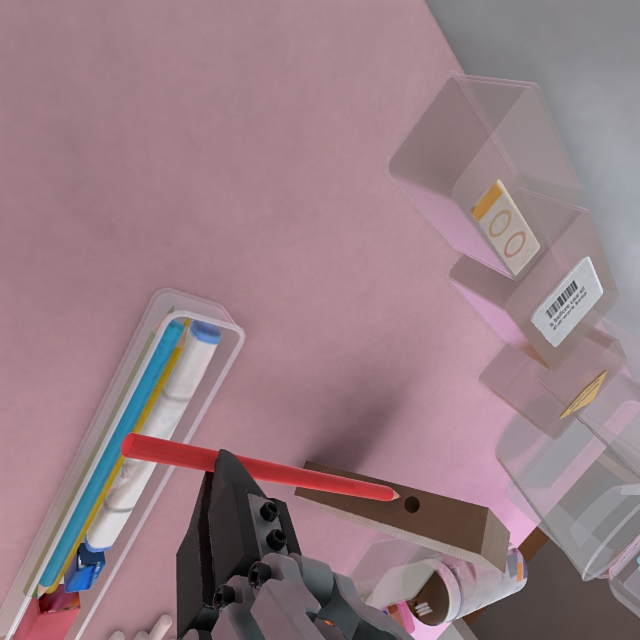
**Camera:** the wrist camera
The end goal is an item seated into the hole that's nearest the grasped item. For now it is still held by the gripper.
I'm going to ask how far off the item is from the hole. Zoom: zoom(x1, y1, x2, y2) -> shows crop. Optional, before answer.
zoom(360, 450, 460, 550)
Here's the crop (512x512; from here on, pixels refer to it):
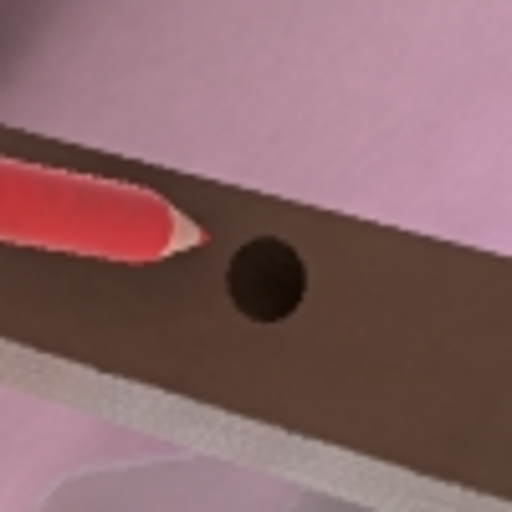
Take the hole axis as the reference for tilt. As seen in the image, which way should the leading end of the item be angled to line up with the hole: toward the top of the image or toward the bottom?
bottom
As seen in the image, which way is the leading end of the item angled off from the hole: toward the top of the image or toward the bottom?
top
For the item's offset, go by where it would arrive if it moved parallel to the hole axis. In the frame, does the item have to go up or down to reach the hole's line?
It has to go down in the frame.
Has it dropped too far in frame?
No
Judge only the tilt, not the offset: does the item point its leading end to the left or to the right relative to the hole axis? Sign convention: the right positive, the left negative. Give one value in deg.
11
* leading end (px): (206, 237)
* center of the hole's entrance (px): (266, 279)
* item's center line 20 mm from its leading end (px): (108, 219)
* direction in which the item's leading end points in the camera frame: [0.63, 0.36, 0.69]
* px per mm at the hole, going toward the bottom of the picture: 9.5
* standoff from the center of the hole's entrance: 6.6 mm
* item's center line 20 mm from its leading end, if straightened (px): (137, 185)
